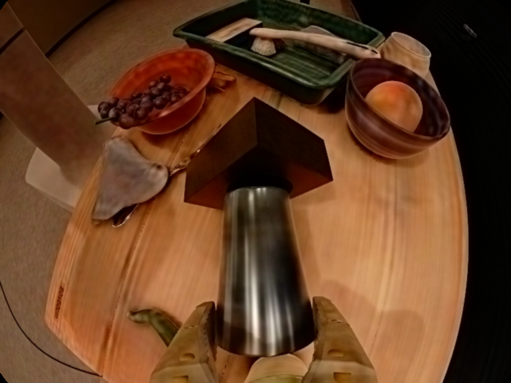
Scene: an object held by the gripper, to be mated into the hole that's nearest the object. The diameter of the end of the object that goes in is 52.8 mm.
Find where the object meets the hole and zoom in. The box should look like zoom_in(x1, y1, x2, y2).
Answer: zoom_in(40, 93, 330, 383)
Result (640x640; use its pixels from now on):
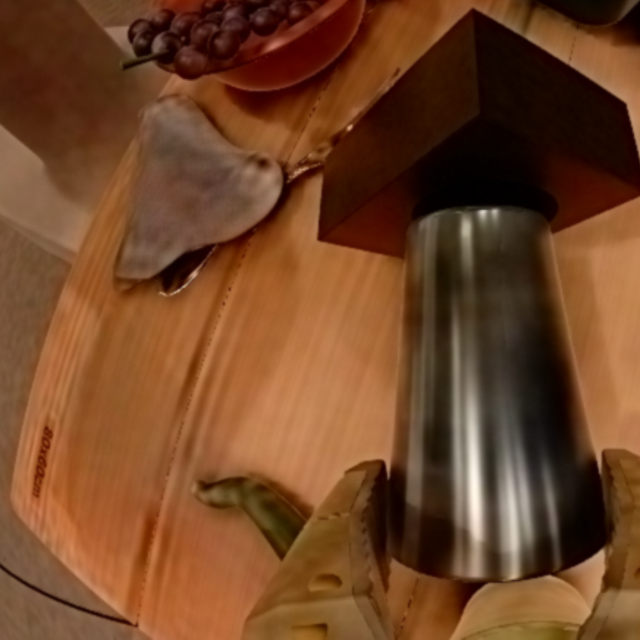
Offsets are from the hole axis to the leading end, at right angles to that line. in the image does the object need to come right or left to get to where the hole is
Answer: right
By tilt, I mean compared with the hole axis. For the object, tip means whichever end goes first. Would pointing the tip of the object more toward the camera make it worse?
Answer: Yes
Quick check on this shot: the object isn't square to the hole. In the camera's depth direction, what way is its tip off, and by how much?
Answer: Toward the camera, 7.4°
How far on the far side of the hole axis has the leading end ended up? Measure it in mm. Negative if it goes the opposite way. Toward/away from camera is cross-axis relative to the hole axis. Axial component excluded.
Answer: -10.0
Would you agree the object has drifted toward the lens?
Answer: Yes
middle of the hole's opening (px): x=485, y=215
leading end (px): x=477, y=223
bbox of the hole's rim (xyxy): [411, 181, 558, 241]
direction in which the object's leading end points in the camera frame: [-0.05, -0.96, 0.27]
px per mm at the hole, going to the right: 2.7
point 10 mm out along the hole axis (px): x=486, y=241
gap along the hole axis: 7.1 mm
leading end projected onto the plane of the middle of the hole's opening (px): x=476, y=204
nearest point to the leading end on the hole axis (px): x=486, y=233
